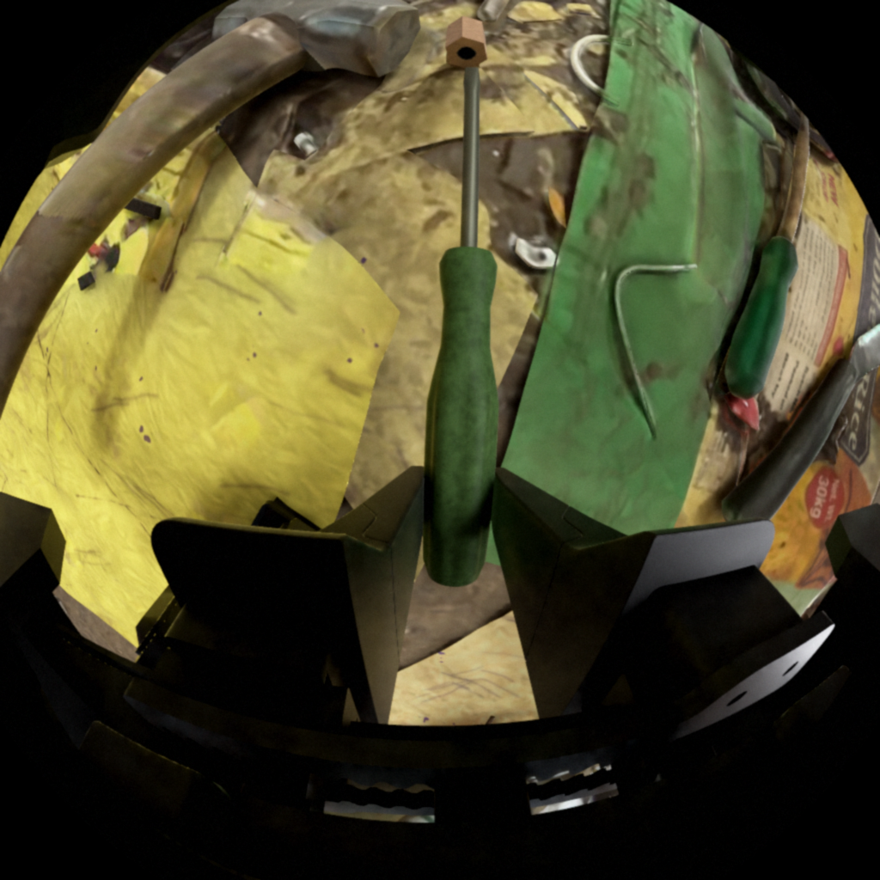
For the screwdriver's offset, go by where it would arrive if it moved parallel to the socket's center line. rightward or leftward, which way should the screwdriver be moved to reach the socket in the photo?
leftward

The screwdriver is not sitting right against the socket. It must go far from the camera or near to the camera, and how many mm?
Far from the camera, by 4 mm.

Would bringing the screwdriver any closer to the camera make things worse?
Yes

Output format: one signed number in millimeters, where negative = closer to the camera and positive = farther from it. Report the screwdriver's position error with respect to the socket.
-4

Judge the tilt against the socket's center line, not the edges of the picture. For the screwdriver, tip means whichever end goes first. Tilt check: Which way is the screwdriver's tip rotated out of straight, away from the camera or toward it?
The tip is rotated 18.2° toward the camera.

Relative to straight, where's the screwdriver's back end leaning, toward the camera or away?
It's leaning away from the camera.
